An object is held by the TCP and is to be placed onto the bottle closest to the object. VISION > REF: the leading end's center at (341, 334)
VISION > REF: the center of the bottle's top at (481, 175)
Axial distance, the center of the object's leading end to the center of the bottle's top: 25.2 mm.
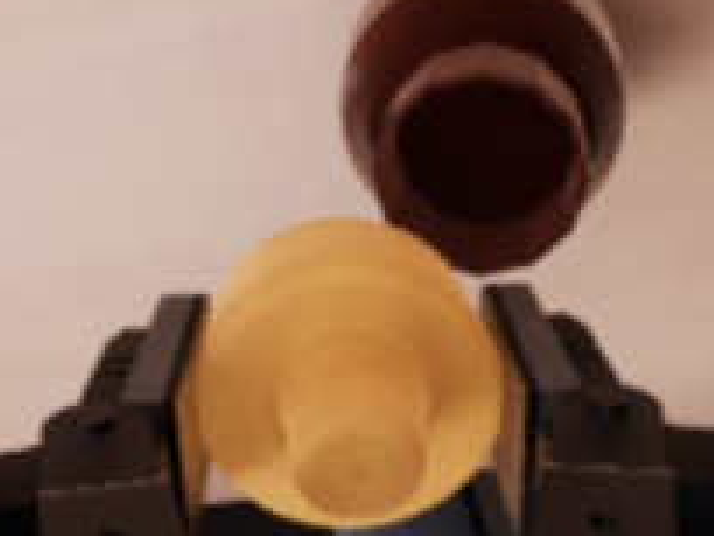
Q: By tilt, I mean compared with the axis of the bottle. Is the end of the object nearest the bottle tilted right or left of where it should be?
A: left
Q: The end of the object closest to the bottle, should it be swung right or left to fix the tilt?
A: It should be swung right.
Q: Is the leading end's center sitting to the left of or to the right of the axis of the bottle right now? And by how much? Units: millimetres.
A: 14.1 mm left
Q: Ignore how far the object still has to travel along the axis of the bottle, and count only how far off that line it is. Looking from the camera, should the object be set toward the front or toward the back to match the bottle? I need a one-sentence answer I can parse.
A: It should be set toward the front.
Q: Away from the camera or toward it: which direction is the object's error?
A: Away from the camera.
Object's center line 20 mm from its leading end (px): (344, 407)
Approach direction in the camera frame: [0.18, -0.29, 0.94]
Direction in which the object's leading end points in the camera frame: [-0.01, -0.30, 0.95]
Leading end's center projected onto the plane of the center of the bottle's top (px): (367, 264)
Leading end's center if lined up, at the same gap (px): (471, 236)
